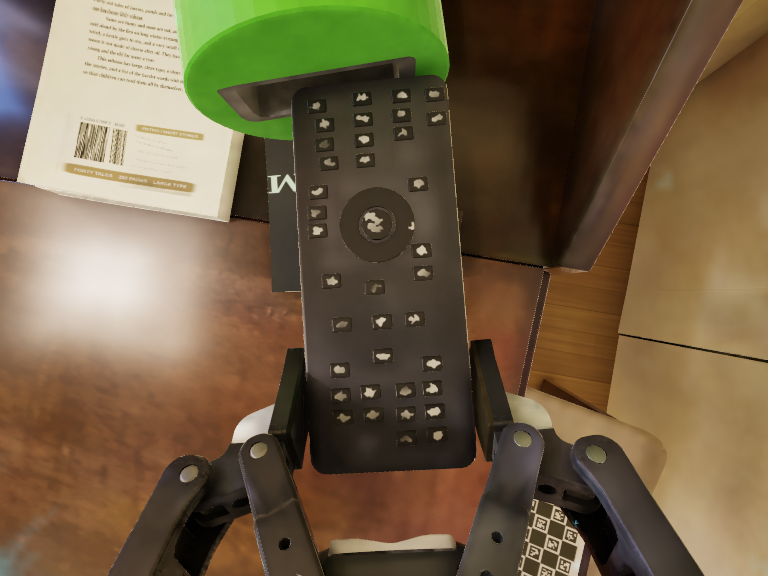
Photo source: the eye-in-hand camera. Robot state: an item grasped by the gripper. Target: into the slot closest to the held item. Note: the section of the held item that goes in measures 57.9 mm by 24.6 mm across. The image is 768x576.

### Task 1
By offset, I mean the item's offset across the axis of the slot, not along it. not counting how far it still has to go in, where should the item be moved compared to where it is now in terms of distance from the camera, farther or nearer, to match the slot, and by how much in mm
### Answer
nearer, 2 mm

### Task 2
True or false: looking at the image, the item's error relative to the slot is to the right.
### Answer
True

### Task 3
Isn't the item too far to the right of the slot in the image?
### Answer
Yes

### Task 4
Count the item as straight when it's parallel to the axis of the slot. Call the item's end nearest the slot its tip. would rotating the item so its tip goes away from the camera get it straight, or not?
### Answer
no

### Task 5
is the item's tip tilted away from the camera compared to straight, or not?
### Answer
yes

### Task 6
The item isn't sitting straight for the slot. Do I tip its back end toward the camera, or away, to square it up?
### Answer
Away

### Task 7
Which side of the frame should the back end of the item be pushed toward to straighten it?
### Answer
Right
